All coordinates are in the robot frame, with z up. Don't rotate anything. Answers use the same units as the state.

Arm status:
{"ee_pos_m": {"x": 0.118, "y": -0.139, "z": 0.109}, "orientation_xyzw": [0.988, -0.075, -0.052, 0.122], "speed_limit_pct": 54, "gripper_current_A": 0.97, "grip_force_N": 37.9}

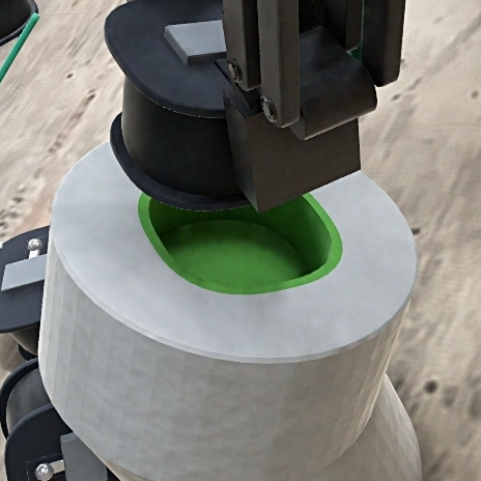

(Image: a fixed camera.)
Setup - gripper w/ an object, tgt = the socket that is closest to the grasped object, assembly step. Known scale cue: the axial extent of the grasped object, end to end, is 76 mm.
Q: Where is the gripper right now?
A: {"x": 0.118, "y": -0.139, "z": 0.109}
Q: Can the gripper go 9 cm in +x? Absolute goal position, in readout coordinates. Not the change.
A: {"x": 0.208, "y": -0.139, "z": 0.109}
